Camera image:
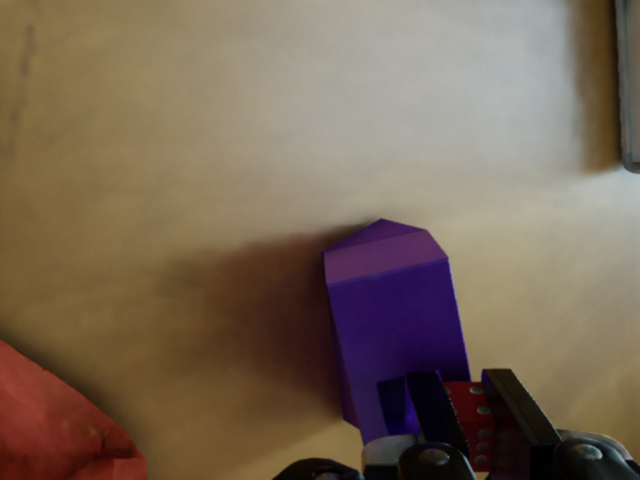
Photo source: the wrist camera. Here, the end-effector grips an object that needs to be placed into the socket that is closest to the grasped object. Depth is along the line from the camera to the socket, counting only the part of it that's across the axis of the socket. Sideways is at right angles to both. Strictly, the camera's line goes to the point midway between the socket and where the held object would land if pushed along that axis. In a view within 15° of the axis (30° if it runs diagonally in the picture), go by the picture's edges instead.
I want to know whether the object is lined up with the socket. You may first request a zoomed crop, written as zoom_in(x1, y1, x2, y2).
zoom_in(300, 200, 580, 480)
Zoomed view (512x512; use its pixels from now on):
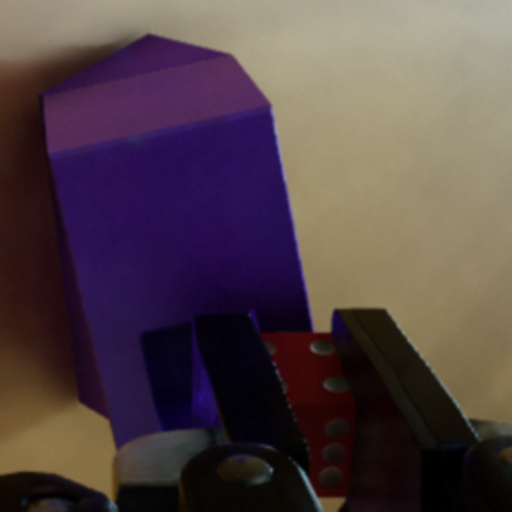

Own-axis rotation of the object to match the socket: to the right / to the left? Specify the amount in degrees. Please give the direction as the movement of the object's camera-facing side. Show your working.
Across its leading end, its midline runs from x=223, y=377 to x=336, y=376
Matched to the socket, that would run from x=224, y=387 to x=336, y=365
So it's rolled about 13° to the right
=> 13° left

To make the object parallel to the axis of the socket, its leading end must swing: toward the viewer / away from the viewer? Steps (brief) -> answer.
If it were straight, the object would be seen about 28° from end-on
It's seen about 39° from end-on
Its back end leans 39 - 28 = 11° away from the viewer, so its leading end points toward the viewer
=> away

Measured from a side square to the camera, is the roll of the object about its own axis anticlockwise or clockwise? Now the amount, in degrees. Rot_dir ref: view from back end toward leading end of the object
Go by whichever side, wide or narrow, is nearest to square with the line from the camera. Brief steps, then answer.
Across its leading end, its midline runs from x=223, y=377 to x=336, y=376
Square to the camera, that would run from x=225, y=391 to x=335, y=361
So it's rolled about 19° clockwise
=> 19° clockwise

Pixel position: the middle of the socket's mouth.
x=207, y=373

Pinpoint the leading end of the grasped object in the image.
x=280, y=376

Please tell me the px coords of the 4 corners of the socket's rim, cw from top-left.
x=138, y=332, x=254, y=307, x=275, y=414, x=161, y=438

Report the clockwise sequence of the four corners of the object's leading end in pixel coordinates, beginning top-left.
x=227, y=330, x=342, y=329, x=330, y=421, x=220, y=422

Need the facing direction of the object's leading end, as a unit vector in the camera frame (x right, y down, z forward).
[-0.02, -0.41, 0.91]

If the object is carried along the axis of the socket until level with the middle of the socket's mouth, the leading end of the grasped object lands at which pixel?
x=274, y=364

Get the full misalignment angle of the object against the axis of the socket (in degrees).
12
